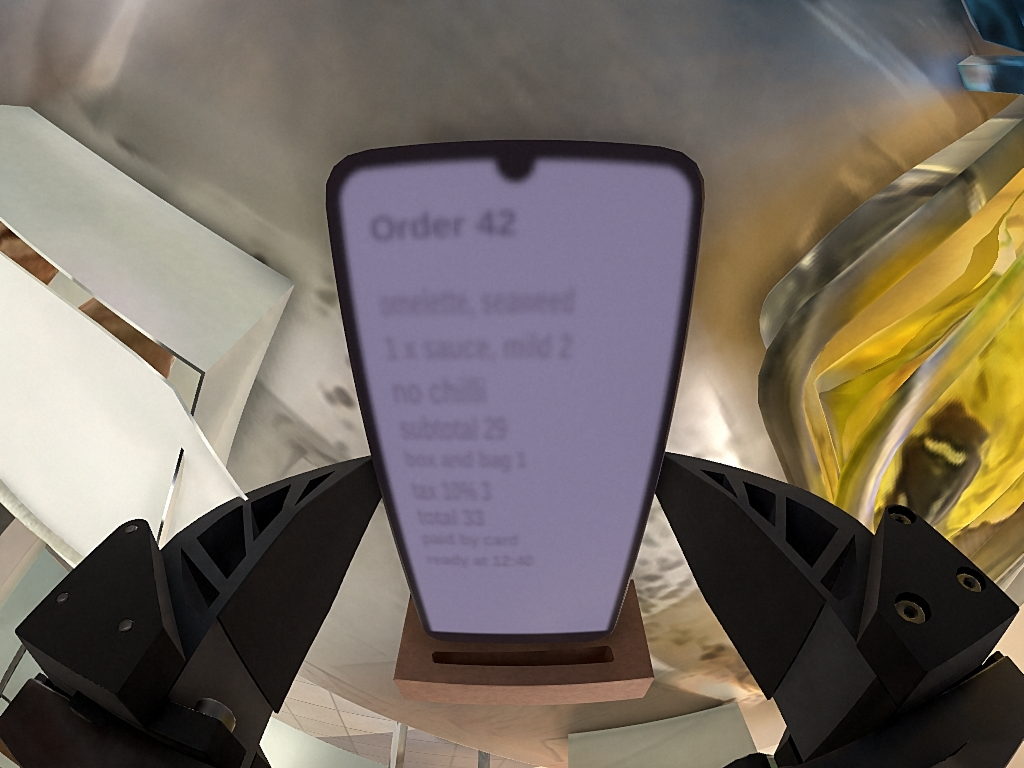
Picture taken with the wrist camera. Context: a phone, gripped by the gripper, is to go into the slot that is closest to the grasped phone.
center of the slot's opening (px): (522, 657)
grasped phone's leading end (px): (518, 638)
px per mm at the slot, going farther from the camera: 2.0
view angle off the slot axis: 27°
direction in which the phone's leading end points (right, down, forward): [0.01, 0.87, 0.50]
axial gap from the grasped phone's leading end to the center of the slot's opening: 12.3 mm
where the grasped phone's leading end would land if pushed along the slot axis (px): (518, 652)
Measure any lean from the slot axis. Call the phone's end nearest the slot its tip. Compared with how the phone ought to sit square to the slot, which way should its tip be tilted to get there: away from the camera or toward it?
Toward it
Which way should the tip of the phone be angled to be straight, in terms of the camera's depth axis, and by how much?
Toward the camera, 2°
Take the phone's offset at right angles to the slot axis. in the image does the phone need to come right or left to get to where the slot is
right
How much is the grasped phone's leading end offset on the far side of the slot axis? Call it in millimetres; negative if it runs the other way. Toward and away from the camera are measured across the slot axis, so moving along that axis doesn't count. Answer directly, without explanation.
2.7
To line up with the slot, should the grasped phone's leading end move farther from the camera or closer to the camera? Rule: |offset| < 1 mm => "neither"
closer
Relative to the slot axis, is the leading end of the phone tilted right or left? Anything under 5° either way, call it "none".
none
